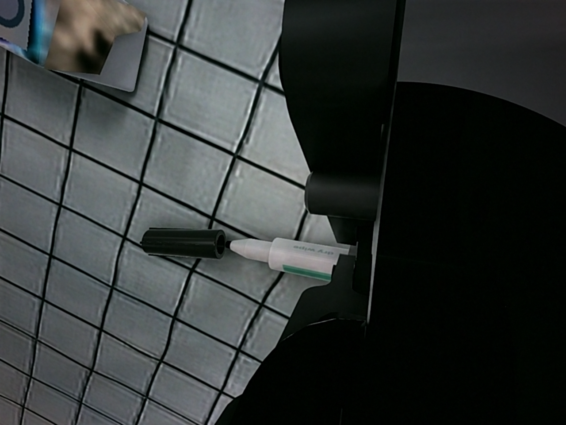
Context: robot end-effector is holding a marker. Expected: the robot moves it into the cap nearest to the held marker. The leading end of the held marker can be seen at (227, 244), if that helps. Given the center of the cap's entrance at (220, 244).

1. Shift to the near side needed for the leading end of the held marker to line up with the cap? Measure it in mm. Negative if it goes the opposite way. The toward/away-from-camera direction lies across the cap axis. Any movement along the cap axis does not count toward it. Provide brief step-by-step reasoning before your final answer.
Leading end at (227, 244), cap at (220, 244)
Gap along the axis ≈ 3.6 mm
Pushed straight in, it lands at (220, 243)
Its miss has a component of 0.1 px to the near side
Scale that way ≈ 0.74 px/mm
Offset = 0.1 / 0.74 = 0.1 mm
So: -0.1
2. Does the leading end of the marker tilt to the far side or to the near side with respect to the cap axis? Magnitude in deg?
far side, 11°
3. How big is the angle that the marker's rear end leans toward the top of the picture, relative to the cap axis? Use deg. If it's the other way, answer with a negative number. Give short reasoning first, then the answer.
Leading end at (227, 244)
50 mm back along its center line: (320, 261)
If it were straight, that would be at (323, 248)
The difference has a component of 13.2 px toward the bottom of the picture
At about 2.13 px/mm, that's 13.2 / 2.13 = 6.2 mm
Its rear end leans asin(6.2 / 50) = 7° that way, so its leading end points toward the top of the picture
So: -7
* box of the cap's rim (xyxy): [216, 234, 224, 254]
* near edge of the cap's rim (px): (216, 244)
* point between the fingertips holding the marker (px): (375, 274)
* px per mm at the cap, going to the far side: 0.7
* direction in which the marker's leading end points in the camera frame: [-0.93, -0.12, 0.36]
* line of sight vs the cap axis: 67°
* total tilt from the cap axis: 13°
